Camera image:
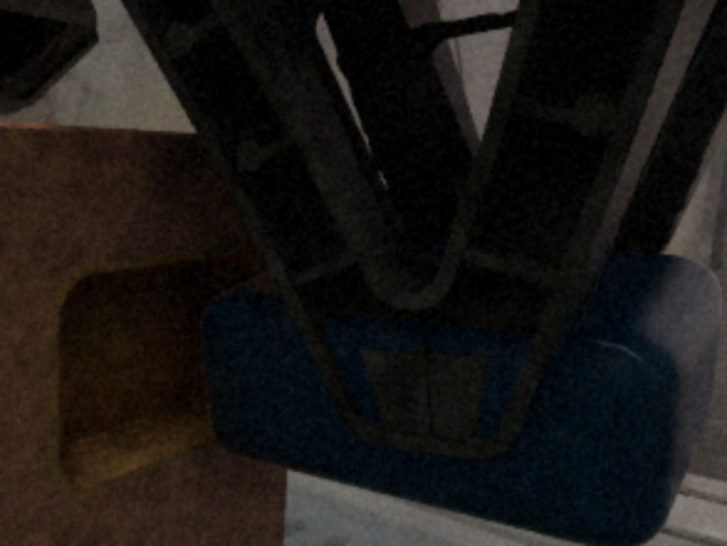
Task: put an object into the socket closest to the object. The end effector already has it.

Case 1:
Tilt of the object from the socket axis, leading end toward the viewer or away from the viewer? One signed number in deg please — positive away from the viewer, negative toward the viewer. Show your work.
Leading end at (265, 337)
30 mm back along its center line: (490, 368)
If it were straight, that would be at (489, 375)
The difference has a component of 0.7 px toward the viewer
At about 2.61 px/mm, that's 0.7 / 2.61 = 0.3 mm
Its back end leans asin(0.3 / 30) = 1° that way, so its leading end points away from the viewer
Answer: +1

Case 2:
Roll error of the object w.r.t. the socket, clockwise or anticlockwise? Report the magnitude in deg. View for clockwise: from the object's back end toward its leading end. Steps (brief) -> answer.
Across its leading end, its midline runs from (260, 271) to (269, 400)
Matched to the socket, that would run from (266, 269) to (263, 404)
So it's rolled about 9° anticlockwise
Answer: anticlockwise, 9°

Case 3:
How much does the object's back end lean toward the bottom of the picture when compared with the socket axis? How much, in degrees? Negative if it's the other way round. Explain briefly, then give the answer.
Leading end at (265, 337)
30 mm back along its center line: (490, 368)
If it were straight, that would be at (489, 375)
The difference has a component of 6.4 px toward the top of the picture
At about 8.66 px/mm, that's 6.4 / 8.66 = 0.7 mm
Its back end leans asin(0.7 / 30) = 1° that way, so its leading end points toward the bottom of the picture
Answer: -1

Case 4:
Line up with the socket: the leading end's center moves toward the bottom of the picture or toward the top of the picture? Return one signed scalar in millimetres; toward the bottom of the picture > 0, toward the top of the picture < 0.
+5.4

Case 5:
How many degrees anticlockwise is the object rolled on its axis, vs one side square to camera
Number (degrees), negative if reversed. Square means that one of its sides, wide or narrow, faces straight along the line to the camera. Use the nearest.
+22

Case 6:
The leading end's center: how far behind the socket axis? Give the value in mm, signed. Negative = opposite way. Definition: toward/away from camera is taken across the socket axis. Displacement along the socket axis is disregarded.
+17.3

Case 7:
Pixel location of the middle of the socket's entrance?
(169, 361)

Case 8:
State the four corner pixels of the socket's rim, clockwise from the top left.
(57, 277), (257, 251), (250, 421), (58, 500)

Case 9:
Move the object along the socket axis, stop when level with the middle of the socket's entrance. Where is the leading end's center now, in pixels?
(248, 335)

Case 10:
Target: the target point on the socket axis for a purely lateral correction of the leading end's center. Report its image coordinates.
(186, 365)
